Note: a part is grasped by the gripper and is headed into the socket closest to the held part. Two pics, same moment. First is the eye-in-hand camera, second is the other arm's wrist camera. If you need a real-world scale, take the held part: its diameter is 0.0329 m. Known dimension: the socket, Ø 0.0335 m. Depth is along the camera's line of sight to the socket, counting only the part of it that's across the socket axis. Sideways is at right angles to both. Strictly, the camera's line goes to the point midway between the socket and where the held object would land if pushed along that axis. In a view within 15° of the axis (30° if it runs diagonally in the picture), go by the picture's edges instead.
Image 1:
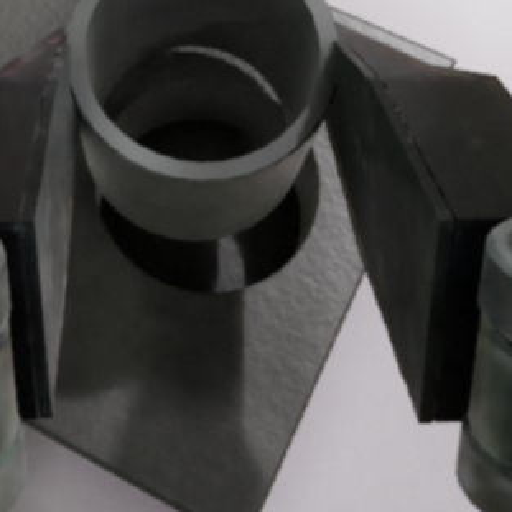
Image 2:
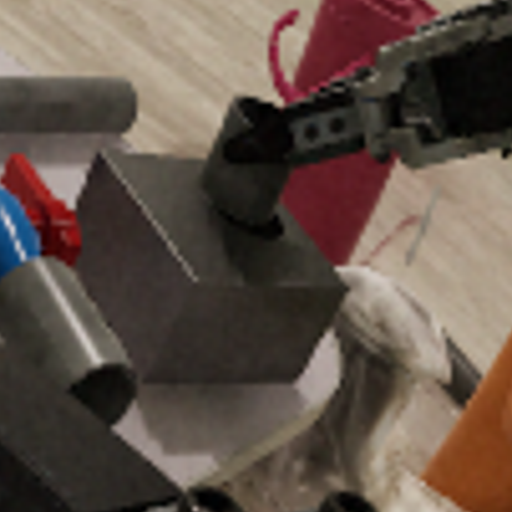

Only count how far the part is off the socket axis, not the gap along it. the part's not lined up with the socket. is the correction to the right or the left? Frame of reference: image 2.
to the right
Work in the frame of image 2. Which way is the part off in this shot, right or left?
It's off to the left.
